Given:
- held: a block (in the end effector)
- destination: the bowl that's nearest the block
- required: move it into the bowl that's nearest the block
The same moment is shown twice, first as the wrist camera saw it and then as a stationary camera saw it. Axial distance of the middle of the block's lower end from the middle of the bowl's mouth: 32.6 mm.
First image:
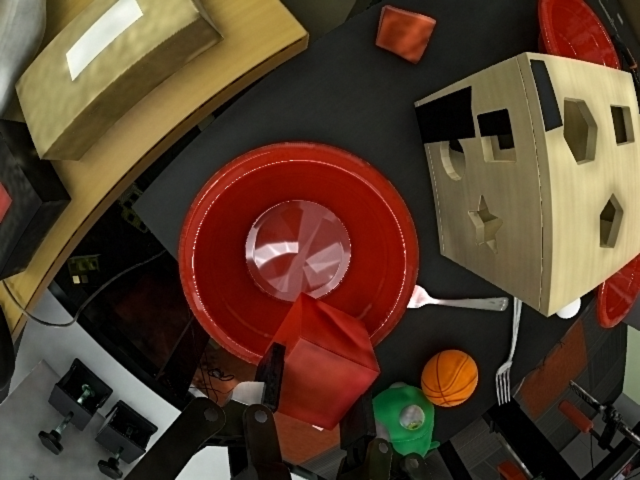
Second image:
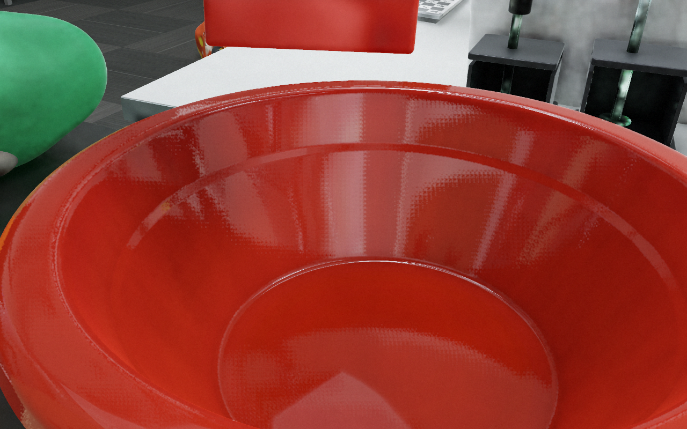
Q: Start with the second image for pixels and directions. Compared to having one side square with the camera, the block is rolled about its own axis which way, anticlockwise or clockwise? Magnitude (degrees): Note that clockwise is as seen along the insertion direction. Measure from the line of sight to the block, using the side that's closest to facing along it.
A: 8° clockwise
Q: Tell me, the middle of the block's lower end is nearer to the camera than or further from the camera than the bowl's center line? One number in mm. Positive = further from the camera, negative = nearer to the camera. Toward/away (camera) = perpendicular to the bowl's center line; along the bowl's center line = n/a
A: 25.5
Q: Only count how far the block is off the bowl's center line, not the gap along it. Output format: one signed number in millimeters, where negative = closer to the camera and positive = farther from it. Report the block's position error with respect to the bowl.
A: 25.5
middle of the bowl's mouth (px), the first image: [301, 273]
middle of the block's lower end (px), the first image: [314, 337]
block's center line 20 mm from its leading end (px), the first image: [318, 355]
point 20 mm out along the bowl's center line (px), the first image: [302, 283]
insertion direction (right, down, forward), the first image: [-0.10, -0.22, 0.97]
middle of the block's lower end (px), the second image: [323, 24]
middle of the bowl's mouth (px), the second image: [396, 192]
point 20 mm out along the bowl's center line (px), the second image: [402, 112]
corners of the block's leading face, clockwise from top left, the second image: [203, 47], [255, 0], [416, 5], [414, 55]
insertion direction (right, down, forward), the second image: [-0.02, 0.86, 0.51]
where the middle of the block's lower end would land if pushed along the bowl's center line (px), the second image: [322, 145]
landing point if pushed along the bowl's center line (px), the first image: [310, 313]
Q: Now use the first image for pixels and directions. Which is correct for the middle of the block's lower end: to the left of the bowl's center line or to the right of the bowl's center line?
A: right
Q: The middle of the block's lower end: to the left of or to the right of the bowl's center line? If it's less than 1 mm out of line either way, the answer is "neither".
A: right
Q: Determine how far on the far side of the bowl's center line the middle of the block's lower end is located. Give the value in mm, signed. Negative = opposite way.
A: 31.8
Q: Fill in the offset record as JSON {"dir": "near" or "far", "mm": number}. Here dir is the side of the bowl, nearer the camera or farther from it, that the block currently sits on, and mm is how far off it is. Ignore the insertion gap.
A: {"dir": "far", "mm": 31.8}
